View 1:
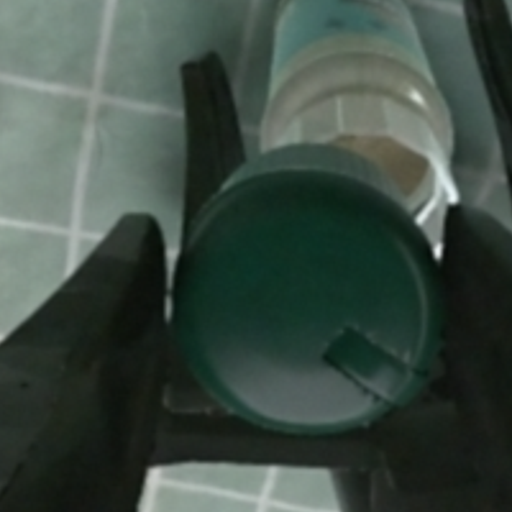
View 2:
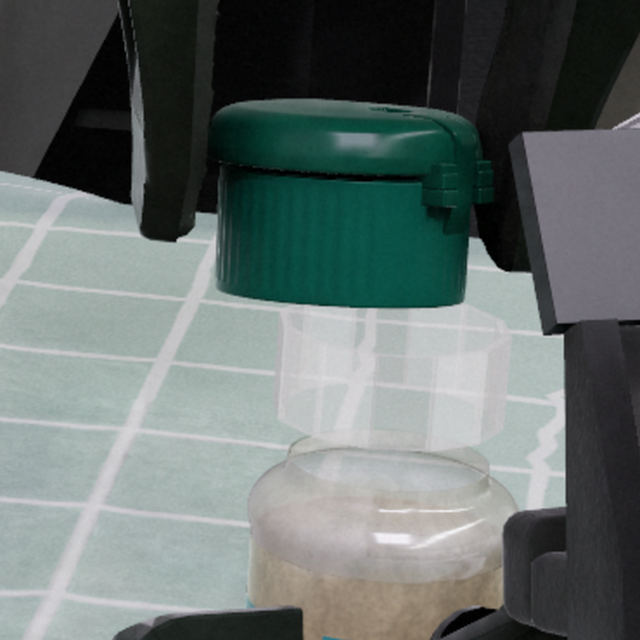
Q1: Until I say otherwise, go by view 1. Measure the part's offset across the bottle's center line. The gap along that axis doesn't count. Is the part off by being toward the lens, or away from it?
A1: Away from the lens, 2 mm.
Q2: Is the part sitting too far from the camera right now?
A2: Yes
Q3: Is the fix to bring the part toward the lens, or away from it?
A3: Toward the lens, 2 mm.
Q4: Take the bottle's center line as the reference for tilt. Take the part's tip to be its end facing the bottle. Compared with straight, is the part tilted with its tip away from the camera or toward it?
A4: It's tilted with its tip away from the camera.
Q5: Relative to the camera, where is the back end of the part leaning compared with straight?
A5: Toward the camera
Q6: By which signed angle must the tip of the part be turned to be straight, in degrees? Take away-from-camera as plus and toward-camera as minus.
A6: -10°
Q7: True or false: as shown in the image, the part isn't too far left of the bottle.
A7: False
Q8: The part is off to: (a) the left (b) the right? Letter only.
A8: a
